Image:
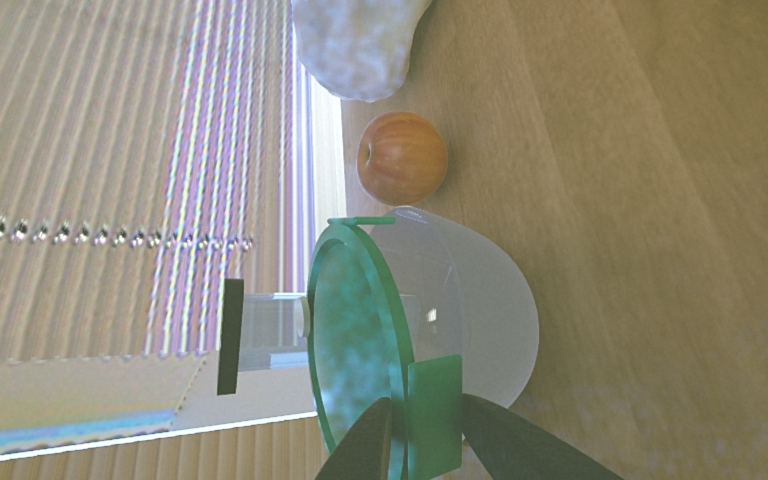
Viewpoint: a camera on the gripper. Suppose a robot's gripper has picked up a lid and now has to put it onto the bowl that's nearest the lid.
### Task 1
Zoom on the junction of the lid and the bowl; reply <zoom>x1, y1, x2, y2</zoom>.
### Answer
<zoom>200, 30, 650, 480</zoom>
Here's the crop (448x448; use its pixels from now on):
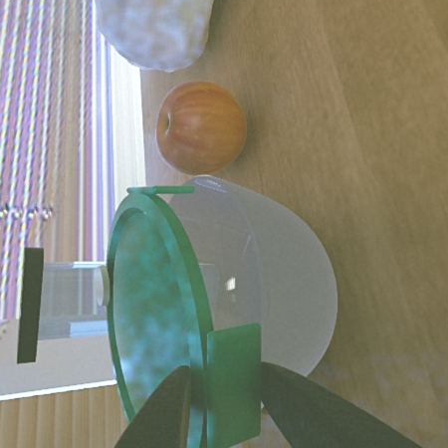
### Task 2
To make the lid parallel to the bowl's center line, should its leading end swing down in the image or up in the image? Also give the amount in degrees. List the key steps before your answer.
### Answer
Leading end at (178, 317)
30 mm back along its center line: (126, 327)
If it were straight, that would be at (126, 321)
The difference has a component of 5.8 px down in the image
At about 1.98 px/mm, that's 5.8 / 1.98 = 2.9 mm
Its rear end leans asin(2.9 / 30) = 6° that way, so its leading end points up in the image
Answer: 6° down
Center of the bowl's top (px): (190, 292)
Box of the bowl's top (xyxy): [151, 174, 263, 429]
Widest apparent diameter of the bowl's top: 255 px
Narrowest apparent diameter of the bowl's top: 112 px
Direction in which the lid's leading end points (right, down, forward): [0.90, -0.03, 0.44]
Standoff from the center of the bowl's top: 9.2 mm
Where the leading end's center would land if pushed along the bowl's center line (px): (192, 316)
